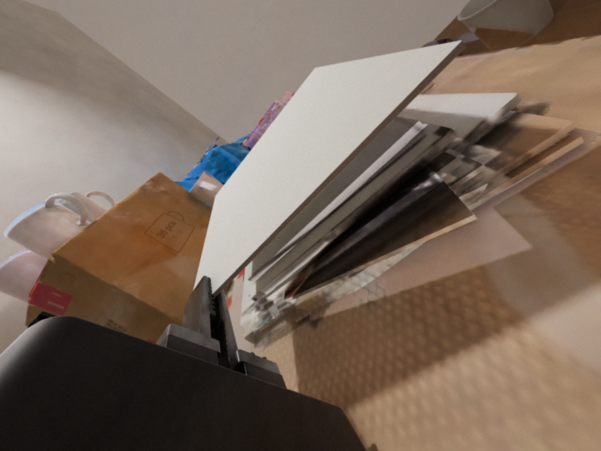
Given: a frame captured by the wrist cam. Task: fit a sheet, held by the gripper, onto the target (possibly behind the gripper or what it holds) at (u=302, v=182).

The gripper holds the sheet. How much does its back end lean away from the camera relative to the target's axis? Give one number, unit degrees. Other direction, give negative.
-6
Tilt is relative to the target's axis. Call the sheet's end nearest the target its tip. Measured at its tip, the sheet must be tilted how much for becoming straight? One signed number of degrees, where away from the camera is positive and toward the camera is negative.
-6°
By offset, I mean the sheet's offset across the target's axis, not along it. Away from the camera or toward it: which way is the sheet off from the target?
toward
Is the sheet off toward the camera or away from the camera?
toward the camera
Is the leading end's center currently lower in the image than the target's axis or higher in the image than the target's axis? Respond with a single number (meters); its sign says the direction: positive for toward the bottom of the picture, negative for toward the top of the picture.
0.0081
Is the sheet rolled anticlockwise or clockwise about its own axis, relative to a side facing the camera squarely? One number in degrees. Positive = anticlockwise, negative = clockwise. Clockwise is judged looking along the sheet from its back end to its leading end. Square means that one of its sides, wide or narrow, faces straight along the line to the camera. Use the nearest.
-13
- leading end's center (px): [268, 166]
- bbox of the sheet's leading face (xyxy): [190, 46, 467, 322]
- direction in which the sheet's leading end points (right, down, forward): [0.79, 0.52, 0.33]
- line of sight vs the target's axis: 68 degrees
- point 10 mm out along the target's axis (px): [296, 178]
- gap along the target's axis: 0.0580 m
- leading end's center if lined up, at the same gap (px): [266, 154]
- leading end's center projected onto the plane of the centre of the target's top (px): [312, 199]
